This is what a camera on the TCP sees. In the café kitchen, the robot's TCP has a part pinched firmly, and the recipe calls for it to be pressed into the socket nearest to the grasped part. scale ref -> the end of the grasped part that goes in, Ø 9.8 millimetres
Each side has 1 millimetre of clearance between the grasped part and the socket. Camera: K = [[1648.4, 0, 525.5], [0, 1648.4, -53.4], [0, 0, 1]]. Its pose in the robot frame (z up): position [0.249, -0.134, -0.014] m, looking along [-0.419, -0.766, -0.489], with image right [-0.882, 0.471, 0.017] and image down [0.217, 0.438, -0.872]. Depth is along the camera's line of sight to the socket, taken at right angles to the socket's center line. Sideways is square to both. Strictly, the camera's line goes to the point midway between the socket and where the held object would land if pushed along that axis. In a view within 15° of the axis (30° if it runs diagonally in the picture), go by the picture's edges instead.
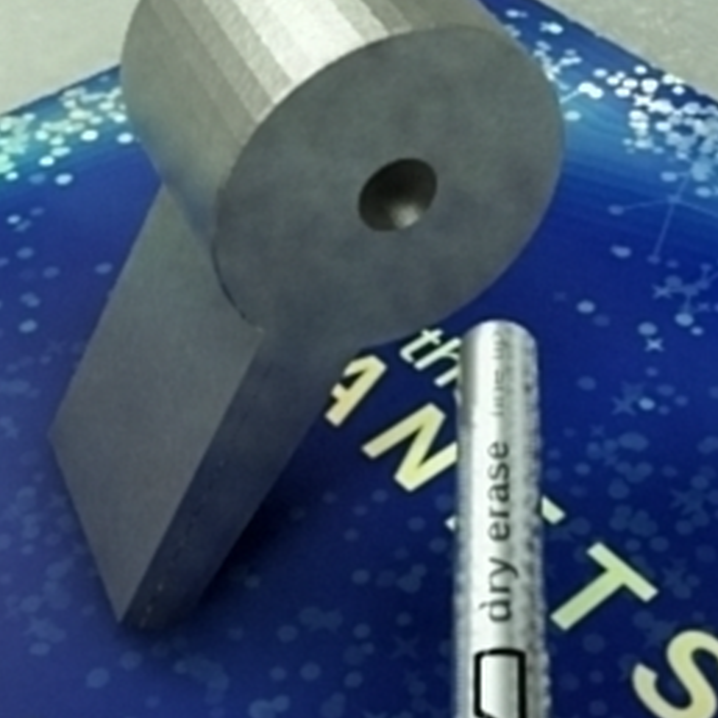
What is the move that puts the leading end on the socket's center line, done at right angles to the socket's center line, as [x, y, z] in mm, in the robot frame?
[1.1, 0.0, 5.1]
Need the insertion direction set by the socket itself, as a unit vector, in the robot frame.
[0.00, -1.00, 0.00]
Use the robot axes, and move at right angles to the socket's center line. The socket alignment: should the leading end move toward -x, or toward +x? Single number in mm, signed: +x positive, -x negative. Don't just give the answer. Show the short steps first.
Move to the right ≈ 1.3 mm, along [-0.89, 0.00, 0.45]
Move further from the camera ≈ -5.0 mm, along [-0.45, 0.00, -0.89]
x: 1.3 × -0.89 + -5.0 × -0.45 = 1.1 mm
So: 1.1
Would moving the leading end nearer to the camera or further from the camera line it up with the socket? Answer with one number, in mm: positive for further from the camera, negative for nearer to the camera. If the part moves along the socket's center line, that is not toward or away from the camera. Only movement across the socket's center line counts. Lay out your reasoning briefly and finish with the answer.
Leading end at x=497, y=346, socket at x=397, y=195
Gap along the axis ≈ 27.5 mm
Pushed straight in, it lands at x=405, y=222
Its miss has a component of 26.4 px further from the camera
Scale that way ≈ 5.29 px/mm
Offset = 26.4 / 5.29 = 5.0 mm
So: -5.0
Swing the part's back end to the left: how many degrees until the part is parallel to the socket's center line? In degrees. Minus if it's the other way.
-24
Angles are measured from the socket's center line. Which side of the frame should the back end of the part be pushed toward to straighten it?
Right
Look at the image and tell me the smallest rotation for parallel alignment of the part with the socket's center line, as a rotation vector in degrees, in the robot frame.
[1, 0, 27]
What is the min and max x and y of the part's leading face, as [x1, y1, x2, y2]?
[458, 317, 536, 375]
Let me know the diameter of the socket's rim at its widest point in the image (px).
88
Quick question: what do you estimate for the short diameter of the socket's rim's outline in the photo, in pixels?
63
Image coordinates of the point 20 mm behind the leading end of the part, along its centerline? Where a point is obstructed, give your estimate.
x=498, y=471
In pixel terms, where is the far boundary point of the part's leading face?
x=512, y=373
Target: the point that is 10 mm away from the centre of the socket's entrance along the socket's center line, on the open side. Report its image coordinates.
x=429, y=237
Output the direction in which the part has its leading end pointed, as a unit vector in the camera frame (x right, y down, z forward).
[-0.02, -0.50, 0.87]
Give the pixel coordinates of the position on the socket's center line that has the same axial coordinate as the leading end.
x=490, y=318
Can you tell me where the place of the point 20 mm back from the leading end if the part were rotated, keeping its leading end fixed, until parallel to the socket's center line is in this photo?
x=576, y=455
